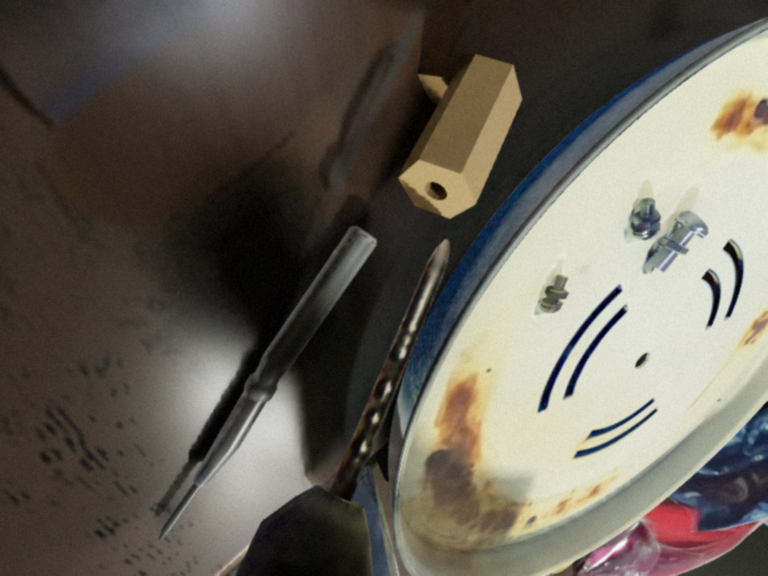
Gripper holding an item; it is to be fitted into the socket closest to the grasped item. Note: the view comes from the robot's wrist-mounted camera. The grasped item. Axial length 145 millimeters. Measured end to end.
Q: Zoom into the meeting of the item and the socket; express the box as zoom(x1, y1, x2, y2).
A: zoom(320, 100, 580, 360)
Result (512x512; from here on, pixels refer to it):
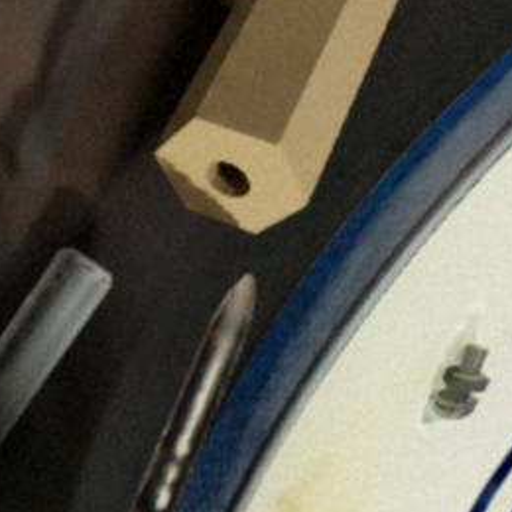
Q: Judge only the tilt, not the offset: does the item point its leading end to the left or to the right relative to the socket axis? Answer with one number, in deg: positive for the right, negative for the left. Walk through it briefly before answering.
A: Leading end at (250, 277)
20 mm back along its center line: (181, 435)
If it were straight, that would be at (178, 433)
The difference has a component of 3.4 px to the right
At about 9.99 px/mm, that's 3.4 / 9.99 = 0.3 mm
Its back end leans asin(0.3 / 20) = 1° that way, so its leading end points to the left
Answer: -1
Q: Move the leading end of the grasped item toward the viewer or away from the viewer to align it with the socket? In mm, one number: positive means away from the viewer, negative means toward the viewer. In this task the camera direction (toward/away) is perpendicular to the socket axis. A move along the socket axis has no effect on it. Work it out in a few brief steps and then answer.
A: Leading end at (250, 277), socket at (227, 179)
Gap along the axis ≈ 3.9 mm
Pushed straight in, it lands at (262, 250)
Its miss has a component of 49.2 px away from the viewer
Scale that way ≈ 5.59 px/mm
Offset = 49.2 / 5.59 = 8.8 mm
Answer: -8.8
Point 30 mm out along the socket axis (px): (101, 431)
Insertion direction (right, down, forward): [0.42, -0.83, 0.38]
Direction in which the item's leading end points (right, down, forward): [0.40, -0.84, 0.37]
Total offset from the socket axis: 11.0 mm
